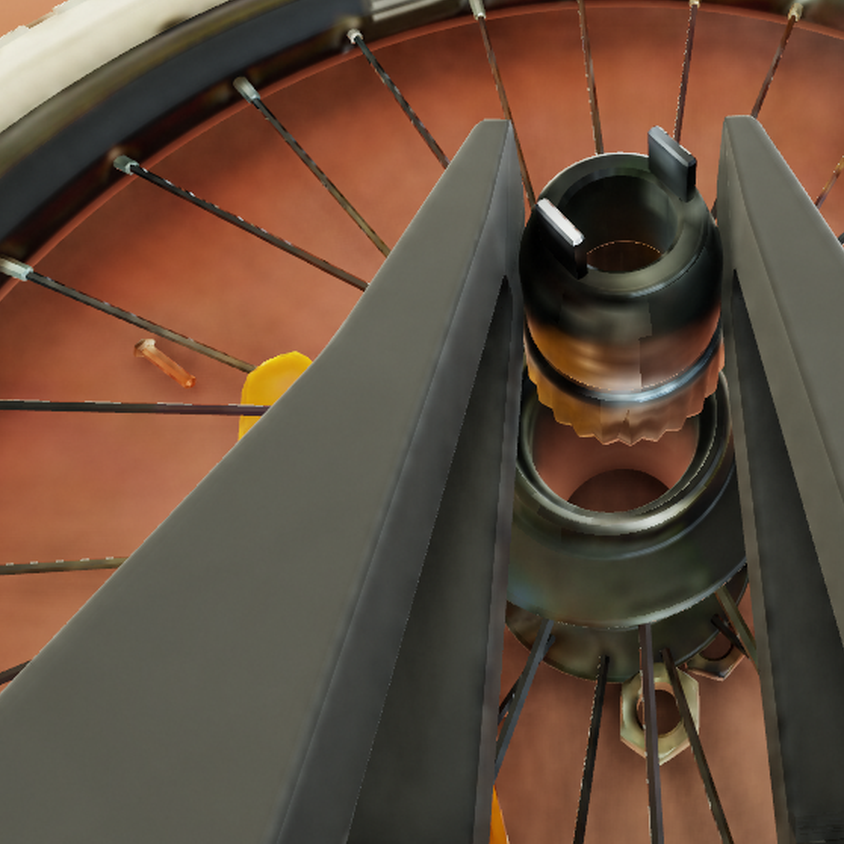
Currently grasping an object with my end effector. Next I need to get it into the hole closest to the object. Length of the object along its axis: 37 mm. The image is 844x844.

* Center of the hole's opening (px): (612, 408)
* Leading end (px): (627, 360)
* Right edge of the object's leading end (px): (718, 353)
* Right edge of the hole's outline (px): (718, 399)
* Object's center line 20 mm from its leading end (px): (622, 276)
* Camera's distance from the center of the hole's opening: 14.7 cm
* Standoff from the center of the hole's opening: 33 mm
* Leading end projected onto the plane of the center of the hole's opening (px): (631, 460)
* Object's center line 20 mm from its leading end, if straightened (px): (624, 275)

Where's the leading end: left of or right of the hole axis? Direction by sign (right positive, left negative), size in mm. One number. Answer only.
3

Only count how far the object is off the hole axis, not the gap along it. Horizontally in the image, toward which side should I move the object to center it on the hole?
The left.

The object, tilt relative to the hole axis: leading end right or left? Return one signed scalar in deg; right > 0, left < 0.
0.5

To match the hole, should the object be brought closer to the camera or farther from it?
Farther

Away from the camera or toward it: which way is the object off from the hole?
toward
